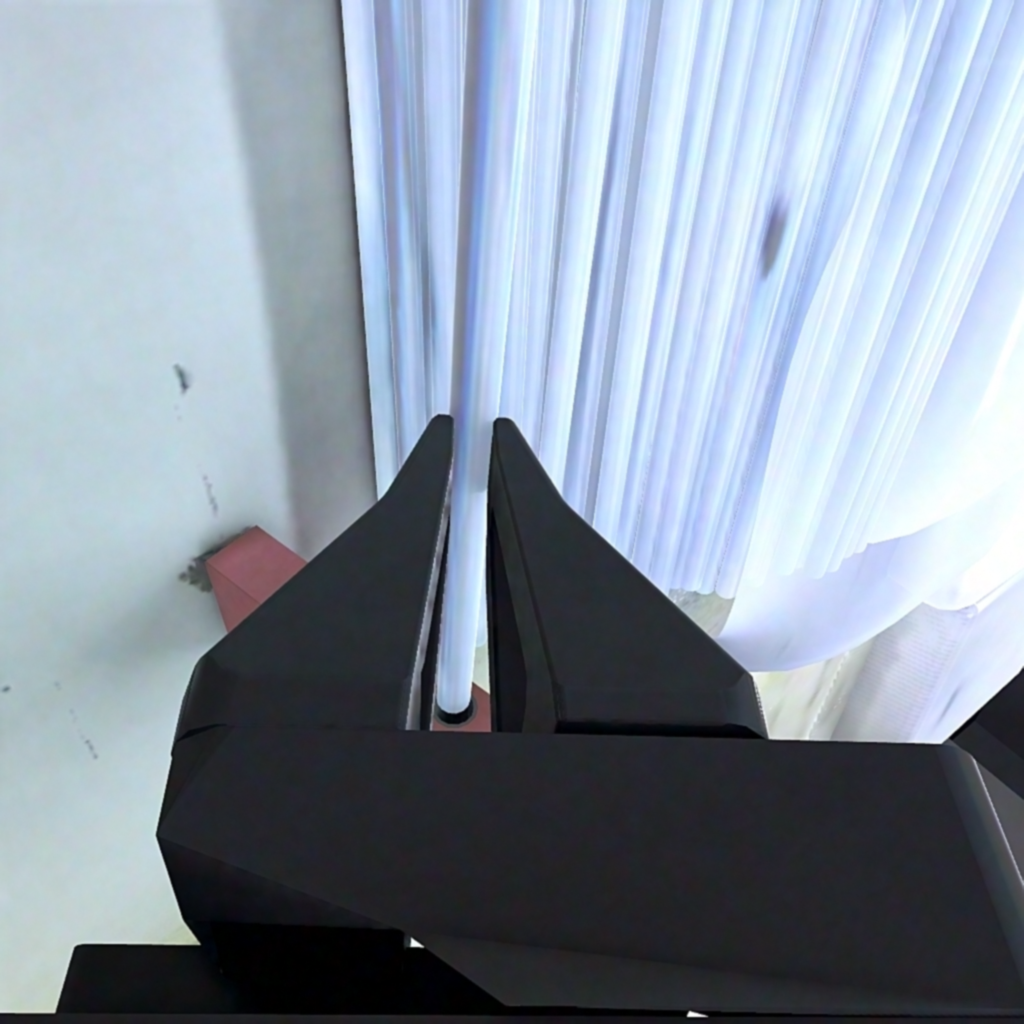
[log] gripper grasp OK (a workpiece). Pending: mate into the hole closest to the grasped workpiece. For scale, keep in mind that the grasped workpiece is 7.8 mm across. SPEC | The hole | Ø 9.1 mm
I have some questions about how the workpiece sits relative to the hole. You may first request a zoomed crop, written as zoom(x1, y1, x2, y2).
zoom(380, 620, 500, 740)
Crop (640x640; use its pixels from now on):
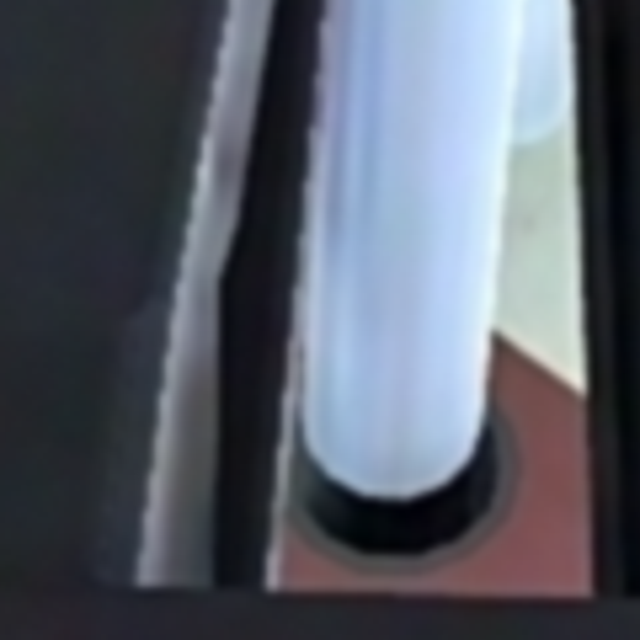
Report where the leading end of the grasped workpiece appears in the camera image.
[391, 422]
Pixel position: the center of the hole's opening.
[397, 468]
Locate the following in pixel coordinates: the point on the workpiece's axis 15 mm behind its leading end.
[403, 243]
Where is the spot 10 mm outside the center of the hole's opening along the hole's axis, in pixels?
[390, 338]
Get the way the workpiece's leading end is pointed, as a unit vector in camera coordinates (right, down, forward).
[-0.08, 0.64, 0.77]
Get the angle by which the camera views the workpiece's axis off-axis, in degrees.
29
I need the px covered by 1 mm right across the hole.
22.9
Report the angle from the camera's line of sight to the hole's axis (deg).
33
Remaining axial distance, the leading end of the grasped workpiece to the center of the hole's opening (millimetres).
3 mm
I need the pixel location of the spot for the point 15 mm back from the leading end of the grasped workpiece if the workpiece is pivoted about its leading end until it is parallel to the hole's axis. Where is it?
[379, 219]
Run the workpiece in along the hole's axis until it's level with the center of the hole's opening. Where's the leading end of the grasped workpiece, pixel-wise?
[393, 465]
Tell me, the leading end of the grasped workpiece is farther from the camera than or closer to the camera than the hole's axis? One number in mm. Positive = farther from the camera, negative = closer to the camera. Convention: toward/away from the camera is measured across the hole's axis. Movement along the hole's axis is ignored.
0
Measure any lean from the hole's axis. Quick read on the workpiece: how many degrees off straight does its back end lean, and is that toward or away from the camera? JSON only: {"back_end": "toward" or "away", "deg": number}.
{"back_end": "toward", "deg": 5}
